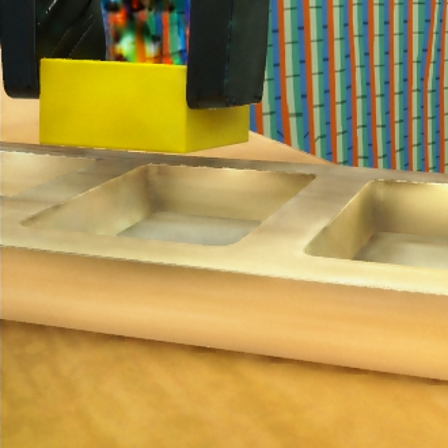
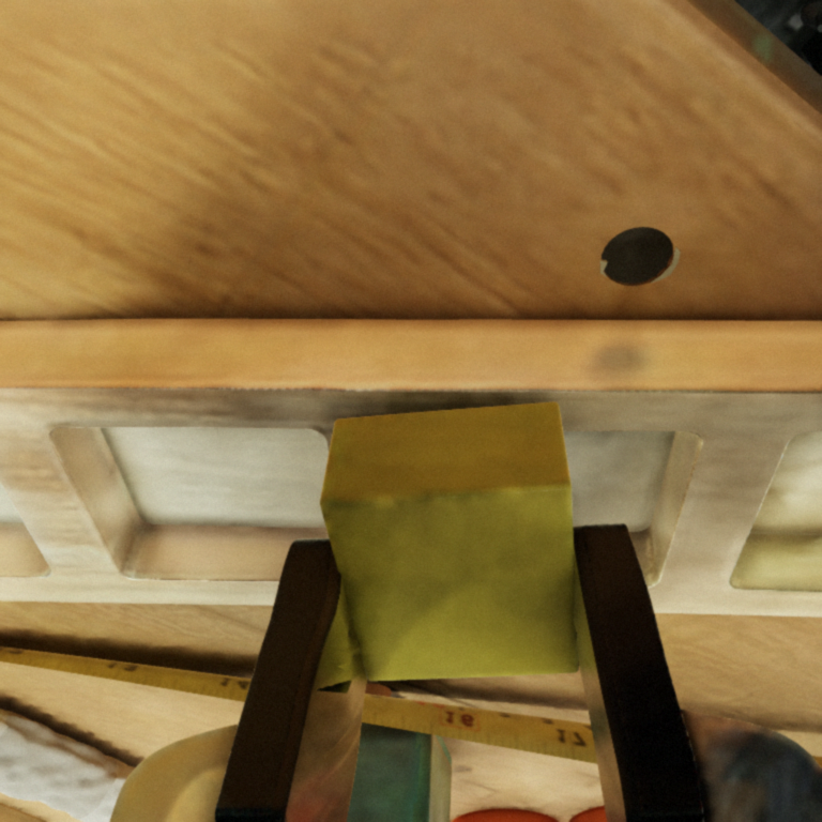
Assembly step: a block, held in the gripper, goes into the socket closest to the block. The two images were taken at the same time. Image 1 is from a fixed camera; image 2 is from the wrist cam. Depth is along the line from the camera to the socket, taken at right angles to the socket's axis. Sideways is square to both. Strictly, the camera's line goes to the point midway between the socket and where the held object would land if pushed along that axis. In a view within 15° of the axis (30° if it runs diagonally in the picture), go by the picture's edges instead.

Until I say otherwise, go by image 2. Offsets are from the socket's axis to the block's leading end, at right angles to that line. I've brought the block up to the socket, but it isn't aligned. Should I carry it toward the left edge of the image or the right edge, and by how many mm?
The right edge, 12.0 mm
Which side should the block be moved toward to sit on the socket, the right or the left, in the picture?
right
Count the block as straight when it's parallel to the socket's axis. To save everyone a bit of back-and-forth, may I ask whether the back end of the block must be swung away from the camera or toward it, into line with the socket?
Away
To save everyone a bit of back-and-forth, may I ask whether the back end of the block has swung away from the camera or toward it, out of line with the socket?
Toward
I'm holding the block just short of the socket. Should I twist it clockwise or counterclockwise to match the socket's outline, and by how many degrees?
Clockwise, 6 degrees.
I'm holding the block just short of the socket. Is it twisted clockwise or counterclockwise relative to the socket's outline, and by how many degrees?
Counterclockwise, 6 degrees.
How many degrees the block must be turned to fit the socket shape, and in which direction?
6° clockwise
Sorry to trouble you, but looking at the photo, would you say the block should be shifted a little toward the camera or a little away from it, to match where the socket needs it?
away
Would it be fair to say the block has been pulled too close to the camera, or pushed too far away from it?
pulled
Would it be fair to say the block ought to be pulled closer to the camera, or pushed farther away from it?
pushed
